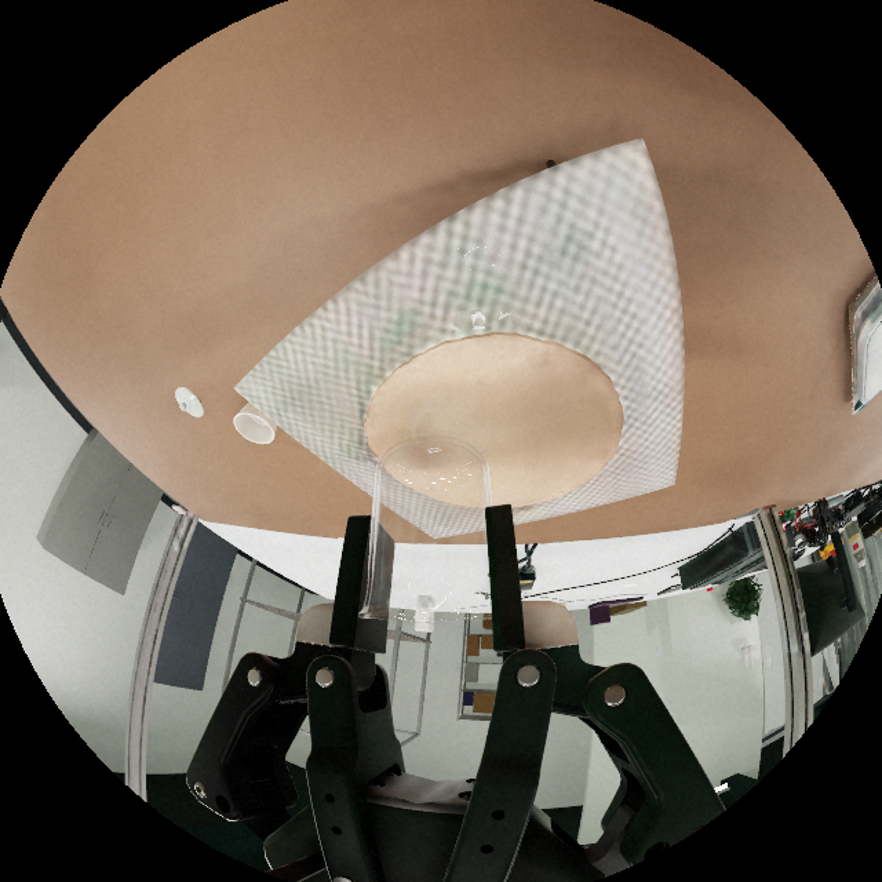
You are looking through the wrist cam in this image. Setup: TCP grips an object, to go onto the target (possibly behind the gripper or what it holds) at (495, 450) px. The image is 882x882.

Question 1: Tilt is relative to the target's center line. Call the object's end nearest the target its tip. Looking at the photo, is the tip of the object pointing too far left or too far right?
It's pointing too far left.
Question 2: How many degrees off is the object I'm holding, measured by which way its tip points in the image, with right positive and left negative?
-5°
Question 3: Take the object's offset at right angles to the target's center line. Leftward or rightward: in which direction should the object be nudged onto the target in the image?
Rightward
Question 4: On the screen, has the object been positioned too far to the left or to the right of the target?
It has been positioned too far to the left.
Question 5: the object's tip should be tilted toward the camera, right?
no
